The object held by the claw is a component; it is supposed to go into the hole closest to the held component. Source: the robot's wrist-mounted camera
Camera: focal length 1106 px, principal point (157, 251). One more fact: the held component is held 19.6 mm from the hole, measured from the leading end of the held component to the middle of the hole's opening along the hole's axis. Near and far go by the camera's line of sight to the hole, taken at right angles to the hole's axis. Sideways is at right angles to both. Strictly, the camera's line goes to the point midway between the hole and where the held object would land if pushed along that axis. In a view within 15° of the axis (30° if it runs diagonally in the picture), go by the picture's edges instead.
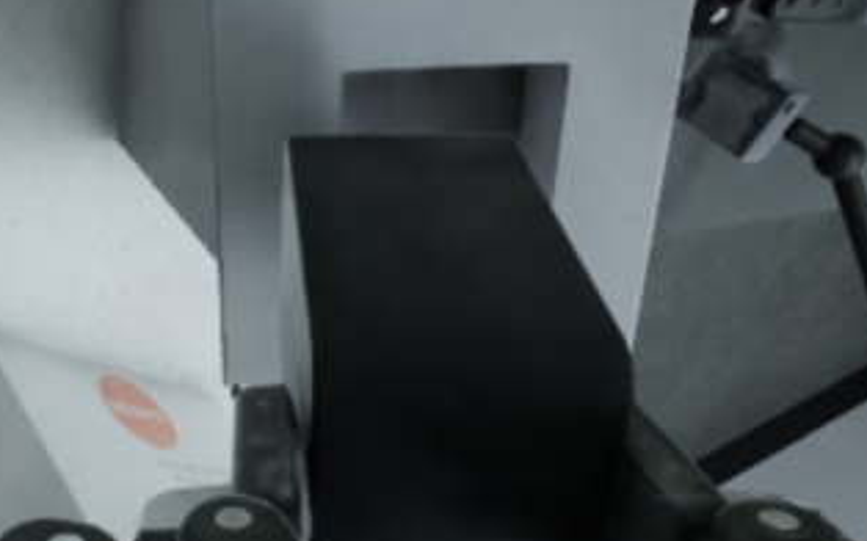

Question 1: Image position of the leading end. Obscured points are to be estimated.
(385, 234)
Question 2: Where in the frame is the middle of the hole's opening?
(446, 185)
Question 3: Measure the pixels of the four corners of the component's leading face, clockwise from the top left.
(284, 135), (505, 134), (479, 324), (278, 323)
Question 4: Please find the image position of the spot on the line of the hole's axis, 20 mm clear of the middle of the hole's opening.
(464, 231)
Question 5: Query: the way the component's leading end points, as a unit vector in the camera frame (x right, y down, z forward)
[0.05, -0.50, 0.86]
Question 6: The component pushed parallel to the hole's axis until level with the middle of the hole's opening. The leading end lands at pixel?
(373, 188)
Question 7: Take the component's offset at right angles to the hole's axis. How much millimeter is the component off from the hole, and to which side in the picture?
14.2 mm to the left
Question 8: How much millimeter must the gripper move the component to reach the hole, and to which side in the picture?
14.2 mm to the right
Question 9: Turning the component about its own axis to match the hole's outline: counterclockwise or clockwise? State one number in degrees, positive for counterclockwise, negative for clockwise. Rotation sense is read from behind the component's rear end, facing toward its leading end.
2
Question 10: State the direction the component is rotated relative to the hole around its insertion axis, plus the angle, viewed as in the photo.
clockwise, 2°
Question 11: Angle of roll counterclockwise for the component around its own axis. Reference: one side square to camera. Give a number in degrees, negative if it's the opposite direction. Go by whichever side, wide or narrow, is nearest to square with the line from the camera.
-16
